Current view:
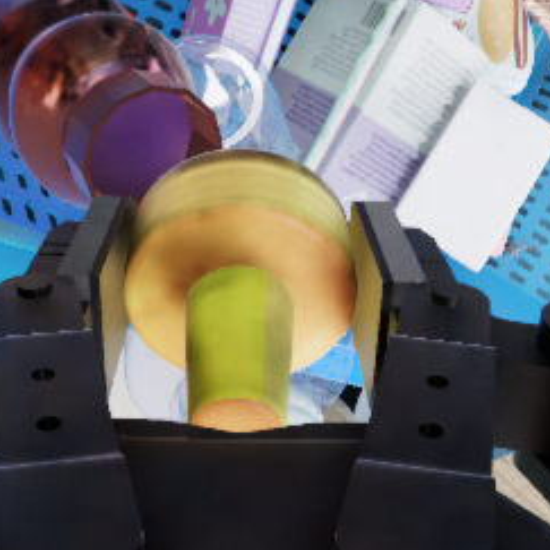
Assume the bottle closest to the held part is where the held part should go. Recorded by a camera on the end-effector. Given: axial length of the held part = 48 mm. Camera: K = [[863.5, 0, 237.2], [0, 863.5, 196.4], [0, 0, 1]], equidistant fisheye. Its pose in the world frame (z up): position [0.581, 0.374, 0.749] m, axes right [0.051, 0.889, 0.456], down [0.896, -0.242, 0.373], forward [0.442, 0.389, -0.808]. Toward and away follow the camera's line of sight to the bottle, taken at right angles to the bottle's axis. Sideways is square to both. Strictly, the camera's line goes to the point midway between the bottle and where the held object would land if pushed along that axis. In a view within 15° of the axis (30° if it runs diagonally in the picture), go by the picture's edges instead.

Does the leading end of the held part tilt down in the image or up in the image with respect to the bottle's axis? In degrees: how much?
Up, 27°

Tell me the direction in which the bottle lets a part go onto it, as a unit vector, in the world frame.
[0.00, 0.00, -1.00]

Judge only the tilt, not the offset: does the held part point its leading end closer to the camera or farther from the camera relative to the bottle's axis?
Farther

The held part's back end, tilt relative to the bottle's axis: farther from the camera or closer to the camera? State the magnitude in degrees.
Closer, 12°

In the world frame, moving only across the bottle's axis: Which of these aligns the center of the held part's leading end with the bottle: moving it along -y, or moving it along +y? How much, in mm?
0 mm

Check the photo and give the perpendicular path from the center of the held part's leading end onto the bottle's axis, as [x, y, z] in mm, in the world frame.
[-0.4, 0.1, 0.0]
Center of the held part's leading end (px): (241, 237)
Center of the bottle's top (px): (154, 158)
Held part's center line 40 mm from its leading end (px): (238, 391)
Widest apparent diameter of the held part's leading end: 214 px
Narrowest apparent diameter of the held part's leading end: 173 px
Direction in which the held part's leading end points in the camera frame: [0.01, -0.55, 0.83]
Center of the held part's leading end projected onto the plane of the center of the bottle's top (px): (154, 160)
